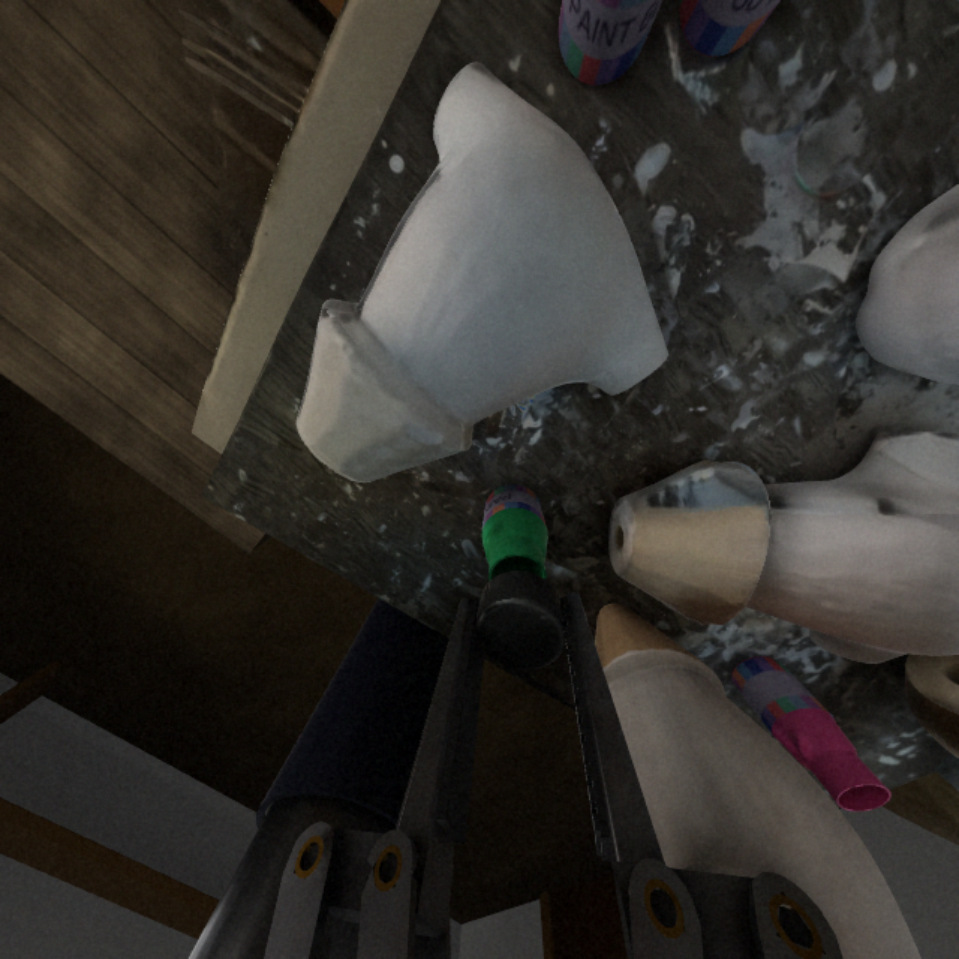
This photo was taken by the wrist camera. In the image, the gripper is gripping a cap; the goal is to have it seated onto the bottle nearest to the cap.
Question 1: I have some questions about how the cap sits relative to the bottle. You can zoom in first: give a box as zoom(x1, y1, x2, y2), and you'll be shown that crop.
zoom(450, 540, 600, 690)
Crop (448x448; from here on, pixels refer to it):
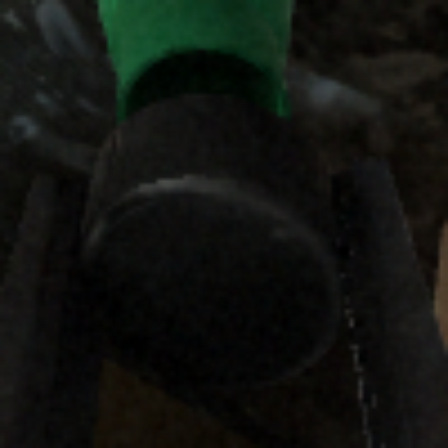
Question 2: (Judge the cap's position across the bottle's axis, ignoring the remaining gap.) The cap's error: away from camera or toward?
Away from the camera.
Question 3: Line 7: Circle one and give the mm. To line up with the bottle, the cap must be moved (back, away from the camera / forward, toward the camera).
Forward, toward the camera, 2.2 mm
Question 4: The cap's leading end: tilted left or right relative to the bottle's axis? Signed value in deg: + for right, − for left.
5
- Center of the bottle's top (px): (203, 117)
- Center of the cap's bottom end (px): (212, 195)
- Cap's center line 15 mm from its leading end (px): (208, 278)
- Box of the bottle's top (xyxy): [116, 42, 291, 187]
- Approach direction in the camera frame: [0.08, -0.33, 0.94]
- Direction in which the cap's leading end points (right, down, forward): [0.17, -0.32, 0.93]
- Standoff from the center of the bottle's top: 14.8 mm
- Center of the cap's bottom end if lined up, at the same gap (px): (208, 183)
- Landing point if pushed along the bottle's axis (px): (207, 128)
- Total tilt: 5 degrees
